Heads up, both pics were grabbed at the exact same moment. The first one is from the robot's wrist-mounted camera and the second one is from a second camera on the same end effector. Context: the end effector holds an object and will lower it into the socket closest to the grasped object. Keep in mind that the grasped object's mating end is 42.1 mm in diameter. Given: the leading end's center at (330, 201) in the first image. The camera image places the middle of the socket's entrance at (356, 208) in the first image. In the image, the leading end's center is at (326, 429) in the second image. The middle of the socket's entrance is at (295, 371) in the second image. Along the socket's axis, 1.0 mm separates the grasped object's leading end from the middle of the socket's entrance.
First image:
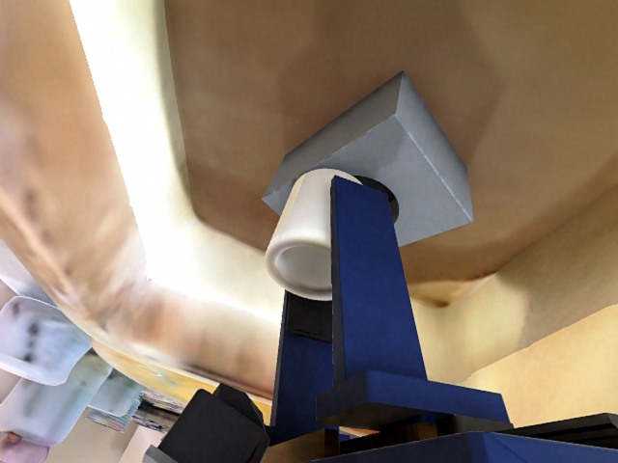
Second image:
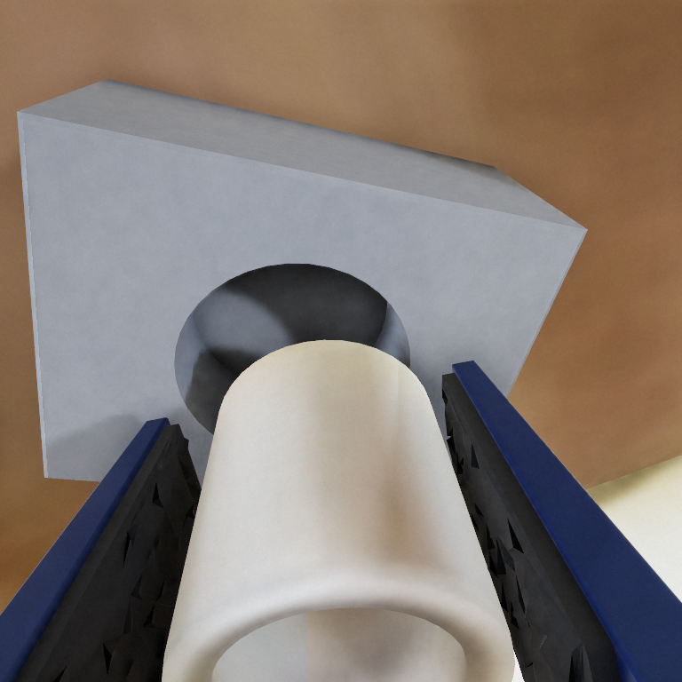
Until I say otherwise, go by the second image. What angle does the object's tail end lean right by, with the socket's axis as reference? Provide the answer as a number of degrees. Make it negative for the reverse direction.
-3

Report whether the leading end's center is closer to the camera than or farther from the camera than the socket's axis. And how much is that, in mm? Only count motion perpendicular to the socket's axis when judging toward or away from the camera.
farther, 13.8 mm

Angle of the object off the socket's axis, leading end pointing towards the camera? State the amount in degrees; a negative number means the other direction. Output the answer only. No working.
-1
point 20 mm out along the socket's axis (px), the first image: (350, 236)
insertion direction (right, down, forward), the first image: [0.25, -0.71, 0.66]
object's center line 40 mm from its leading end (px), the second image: (337, 627)
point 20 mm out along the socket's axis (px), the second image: (299, 446)
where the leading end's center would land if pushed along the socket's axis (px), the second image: (325, 425)
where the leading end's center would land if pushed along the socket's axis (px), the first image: (330, 200)
